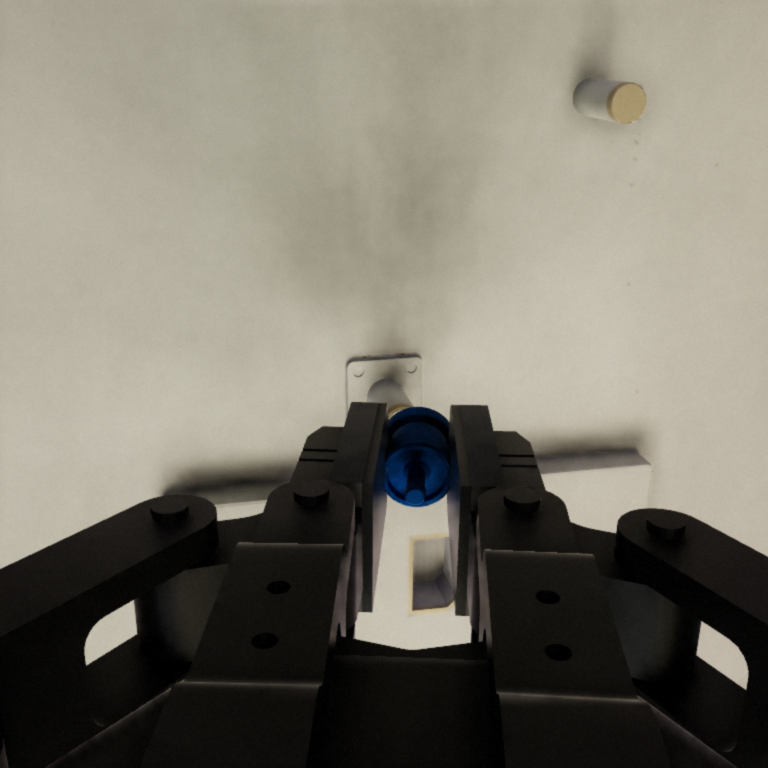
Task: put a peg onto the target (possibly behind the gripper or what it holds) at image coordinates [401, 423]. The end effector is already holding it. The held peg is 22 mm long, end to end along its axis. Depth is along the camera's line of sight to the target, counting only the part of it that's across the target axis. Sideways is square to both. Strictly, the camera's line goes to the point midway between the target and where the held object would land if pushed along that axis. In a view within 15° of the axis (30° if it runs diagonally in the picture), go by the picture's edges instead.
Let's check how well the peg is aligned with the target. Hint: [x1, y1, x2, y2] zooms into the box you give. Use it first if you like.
[330, 330, 520, 520]
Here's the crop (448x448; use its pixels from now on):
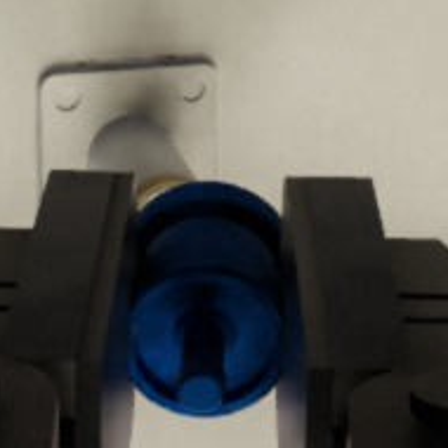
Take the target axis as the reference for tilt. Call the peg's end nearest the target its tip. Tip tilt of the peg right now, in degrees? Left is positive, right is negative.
-14.8°
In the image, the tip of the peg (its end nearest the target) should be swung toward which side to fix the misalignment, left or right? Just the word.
left
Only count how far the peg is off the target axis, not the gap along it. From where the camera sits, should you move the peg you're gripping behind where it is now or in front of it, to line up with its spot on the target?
Behind
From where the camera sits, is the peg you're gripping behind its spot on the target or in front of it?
In front
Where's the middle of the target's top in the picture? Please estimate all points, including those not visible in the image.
(169, 221)
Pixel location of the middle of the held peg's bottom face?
(209, 252)
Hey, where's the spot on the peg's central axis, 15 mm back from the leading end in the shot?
(205, 344)
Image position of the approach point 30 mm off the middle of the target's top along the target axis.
(258, 384)
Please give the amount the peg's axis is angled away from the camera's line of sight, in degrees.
28.1
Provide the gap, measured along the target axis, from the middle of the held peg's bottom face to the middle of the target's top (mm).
12
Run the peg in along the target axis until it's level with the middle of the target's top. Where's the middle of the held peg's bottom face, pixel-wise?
(177, 196)
